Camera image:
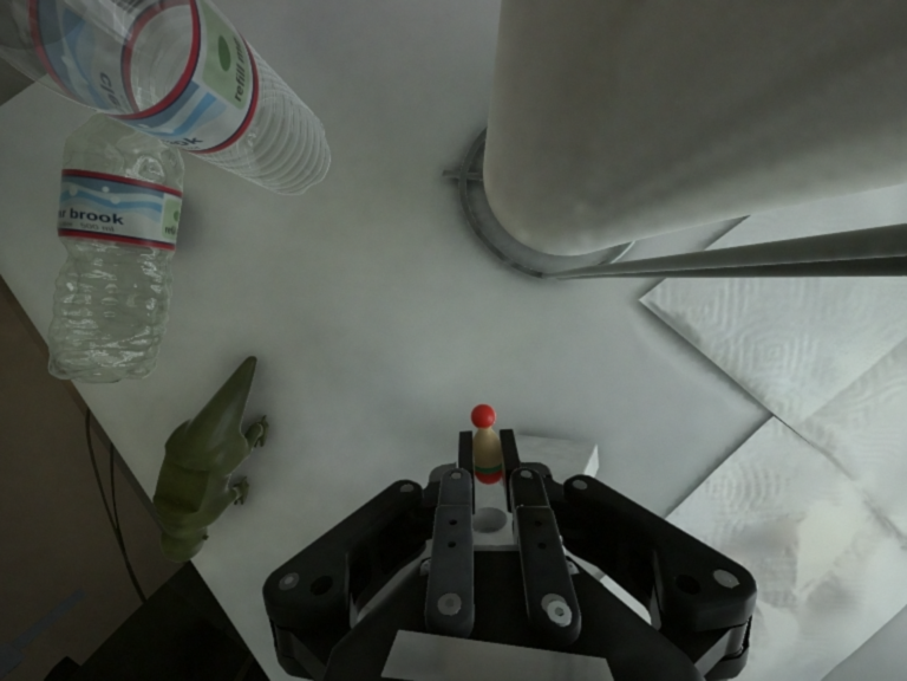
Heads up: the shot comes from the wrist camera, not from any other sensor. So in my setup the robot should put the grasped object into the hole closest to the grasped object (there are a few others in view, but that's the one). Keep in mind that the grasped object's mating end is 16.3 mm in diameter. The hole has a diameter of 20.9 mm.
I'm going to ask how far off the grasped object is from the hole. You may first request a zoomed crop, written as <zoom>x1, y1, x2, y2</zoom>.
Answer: <zoom>380, 390, 570, 580</zoom>
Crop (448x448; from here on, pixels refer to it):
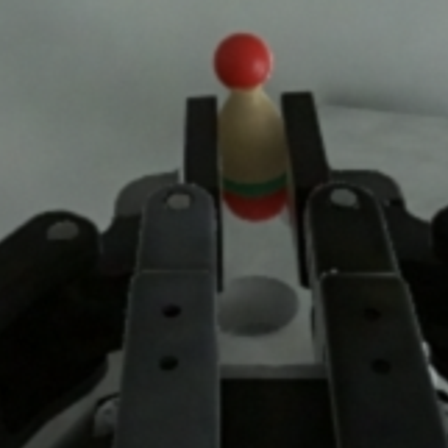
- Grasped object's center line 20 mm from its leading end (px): [249, 122]
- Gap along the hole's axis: 23 mm
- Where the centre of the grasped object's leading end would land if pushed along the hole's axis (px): [268, 304]
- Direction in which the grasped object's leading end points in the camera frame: [0.11, 0.95, 0.28]
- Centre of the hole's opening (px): [250, 304]

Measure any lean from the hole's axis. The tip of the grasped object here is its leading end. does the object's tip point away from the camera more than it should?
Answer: yes
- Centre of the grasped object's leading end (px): [257, 205]
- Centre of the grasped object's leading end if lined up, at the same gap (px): [239, 205]
